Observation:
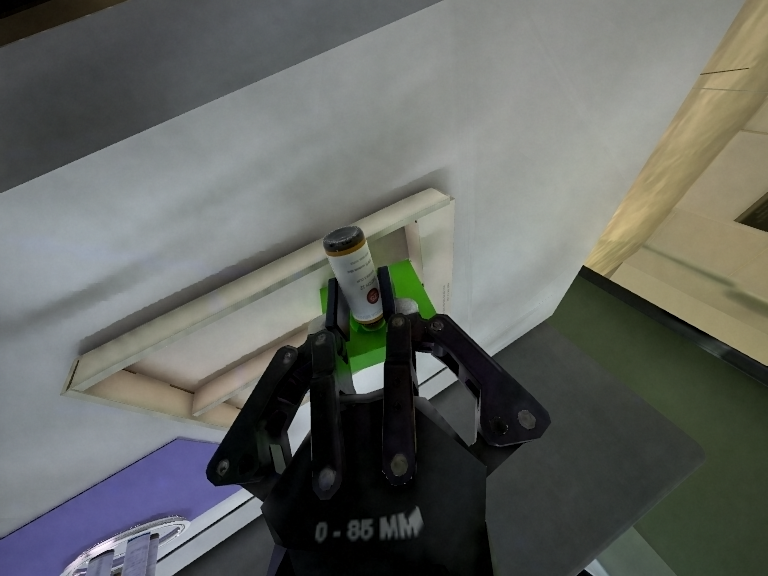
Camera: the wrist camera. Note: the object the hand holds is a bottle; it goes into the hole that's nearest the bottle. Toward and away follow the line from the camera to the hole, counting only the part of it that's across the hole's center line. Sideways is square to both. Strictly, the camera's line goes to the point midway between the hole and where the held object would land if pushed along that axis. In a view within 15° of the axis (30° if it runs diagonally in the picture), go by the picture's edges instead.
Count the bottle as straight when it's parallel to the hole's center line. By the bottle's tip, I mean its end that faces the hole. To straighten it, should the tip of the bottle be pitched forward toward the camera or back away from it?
The tip should be pitched back away from the camera.

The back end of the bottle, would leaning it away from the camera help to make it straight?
No

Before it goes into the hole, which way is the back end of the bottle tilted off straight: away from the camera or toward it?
The back end is tilted 13° away from the camera.

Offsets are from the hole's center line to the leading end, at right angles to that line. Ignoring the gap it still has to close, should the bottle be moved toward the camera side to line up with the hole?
No

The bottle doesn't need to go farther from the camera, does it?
Yes, it does.

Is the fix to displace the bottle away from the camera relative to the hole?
Yes

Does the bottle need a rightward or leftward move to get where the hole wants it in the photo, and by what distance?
Leftward, 3 mm

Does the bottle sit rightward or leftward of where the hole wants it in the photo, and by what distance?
Rightward, 3 mm
